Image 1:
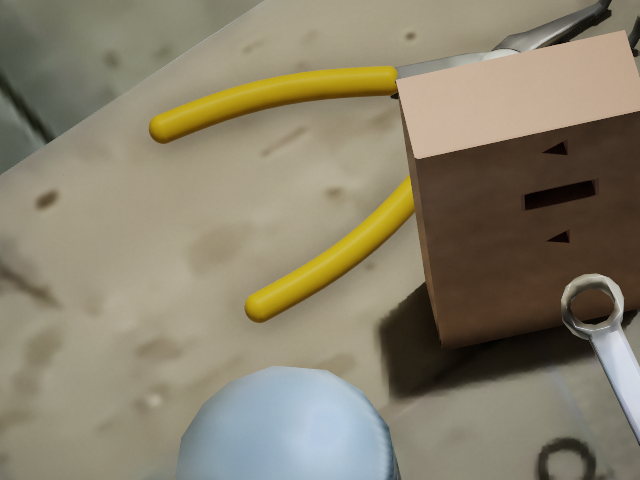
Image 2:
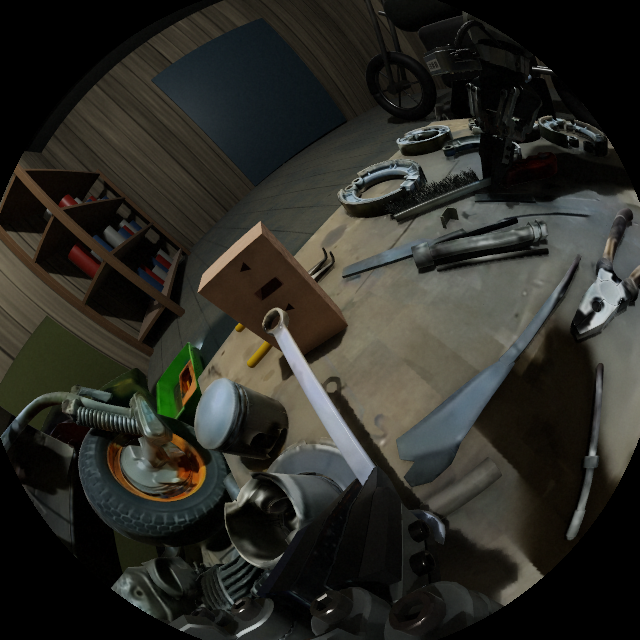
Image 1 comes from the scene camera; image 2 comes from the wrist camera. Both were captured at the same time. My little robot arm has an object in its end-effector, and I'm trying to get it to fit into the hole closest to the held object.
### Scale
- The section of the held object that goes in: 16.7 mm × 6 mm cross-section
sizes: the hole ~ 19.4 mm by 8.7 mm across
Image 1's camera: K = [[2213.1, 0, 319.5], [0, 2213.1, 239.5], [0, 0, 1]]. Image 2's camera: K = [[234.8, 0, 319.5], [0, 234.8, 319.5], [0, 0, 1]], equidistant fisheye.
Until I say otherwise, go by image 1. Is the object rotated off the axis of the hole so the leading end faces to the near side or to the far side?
near side
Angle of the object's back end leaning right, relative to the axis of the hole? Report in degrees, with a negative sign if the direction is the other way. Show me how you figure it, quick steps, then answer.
Leading end at (579, 279)
30 mm back along its center line: (627, 379)
If it were straight, that would be at (607, 380)
The difference has a component of 19.4 px right
At about 3.92 px/mm, that's 19.4 / 3.92 = 4.9 mm
Its back end leans asin(4.9 / 30) = 9° that way, so its leading end points left
=> 9
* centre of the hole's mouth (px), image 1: (560, 195)
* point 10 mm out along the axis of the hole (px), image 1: (568, 226)
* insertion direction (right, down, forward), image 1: [-0.18, -0.85, 0.49]
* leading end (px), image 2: (271, 313)
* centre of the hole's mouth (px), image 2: (268, 289)
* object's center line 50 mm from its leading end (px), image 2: (305, 376)
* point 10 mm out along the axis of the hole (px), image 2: (269, 297)
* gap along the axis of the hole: 26.1 mm
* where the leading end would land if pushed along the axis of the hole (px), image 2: (267, 289)
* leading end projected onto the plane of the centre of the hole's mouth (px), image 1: (556, 196)
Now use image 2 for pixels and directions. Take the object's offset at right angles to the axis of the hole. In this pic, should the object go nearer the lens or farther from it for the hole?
Nearer
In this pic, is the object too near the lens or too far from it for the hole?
Too far
